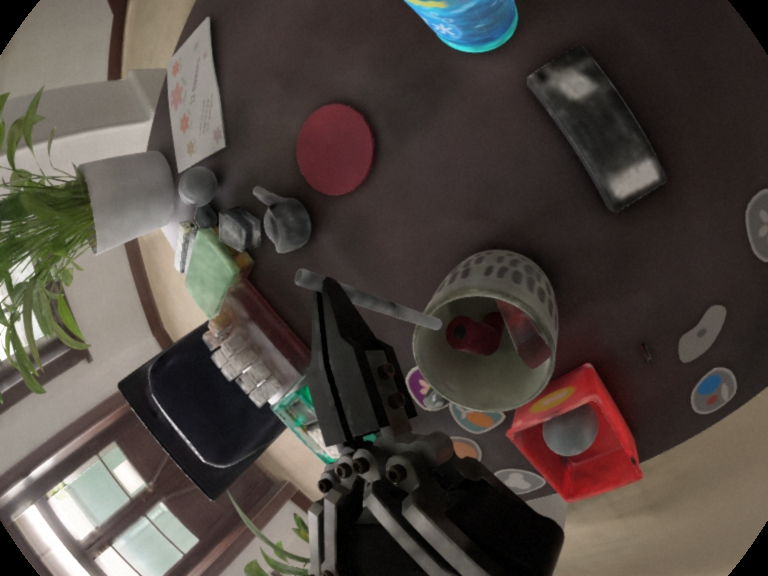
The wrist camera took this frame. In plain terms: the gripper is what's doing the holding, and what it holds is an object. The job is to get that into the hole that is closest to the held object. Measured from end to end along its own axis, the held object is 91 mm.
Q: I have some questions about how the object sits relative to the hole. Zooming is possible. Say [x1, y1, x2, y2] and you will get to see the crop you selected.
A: [390, 280, 510, 400]
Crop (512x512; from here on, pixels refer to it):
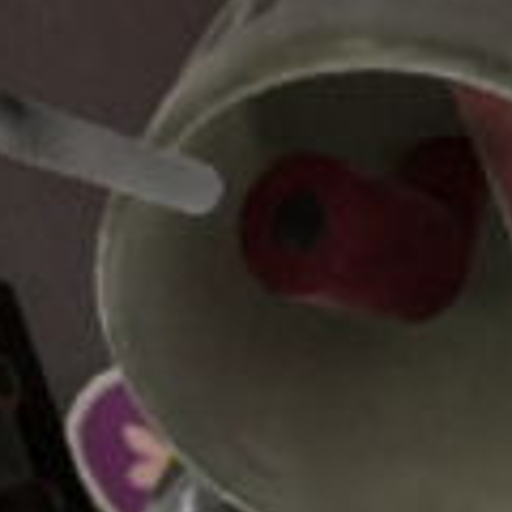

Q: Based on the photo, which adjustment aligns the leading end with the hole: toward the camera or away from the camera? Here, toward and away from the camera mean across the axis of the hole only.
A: away

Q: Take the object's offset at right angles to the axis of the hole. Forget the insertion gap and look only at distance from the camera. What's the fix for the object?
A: Move it away from the camera.

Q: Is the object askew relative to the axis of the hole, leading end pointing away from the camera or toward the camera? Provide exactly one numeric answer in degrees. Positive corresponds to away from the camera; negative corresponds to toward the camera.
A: 1
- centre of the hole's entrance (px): (298, 222)
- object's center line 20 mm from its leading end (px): (113, 159)
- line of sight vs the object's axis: 36°
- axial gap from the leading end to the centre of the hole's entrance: 40 mm
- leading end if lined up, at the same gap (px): (151, 174)
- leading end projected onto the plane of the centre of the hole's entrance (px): (346, 238)
